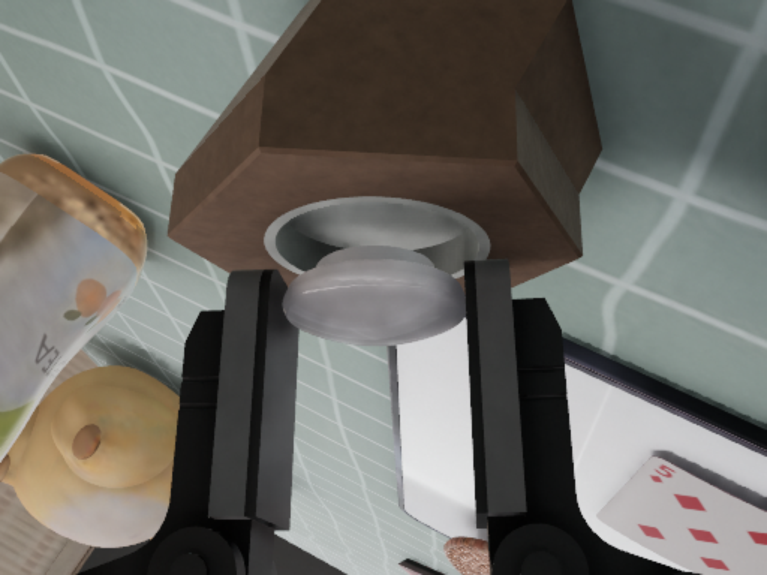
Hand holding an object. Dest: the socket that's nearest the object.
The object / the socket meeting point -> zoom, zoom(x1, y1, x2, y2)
zoom(130, 60, 480, 410)
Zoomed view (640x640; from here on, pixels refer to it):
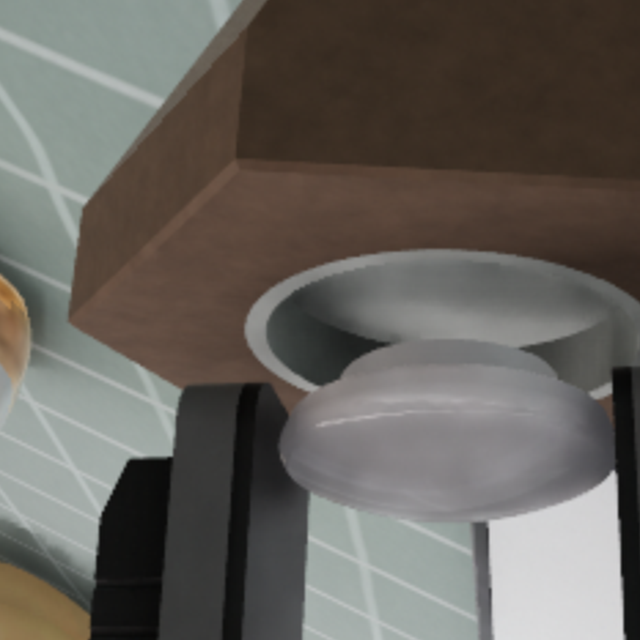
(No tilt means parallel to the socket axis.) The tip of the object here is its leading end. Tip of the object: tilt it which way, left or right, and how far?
1.6° to the right
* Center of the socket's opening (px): (452, 345)
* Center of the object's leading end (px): (449, 383)
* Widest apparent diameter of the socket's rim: 372 px
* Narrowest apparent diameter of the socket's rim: 153 px
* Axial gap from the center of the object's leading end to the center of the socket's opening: 5 mm
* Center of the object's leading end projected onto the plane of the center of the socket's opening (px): (450, 336)
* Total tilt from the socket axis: 1.6°
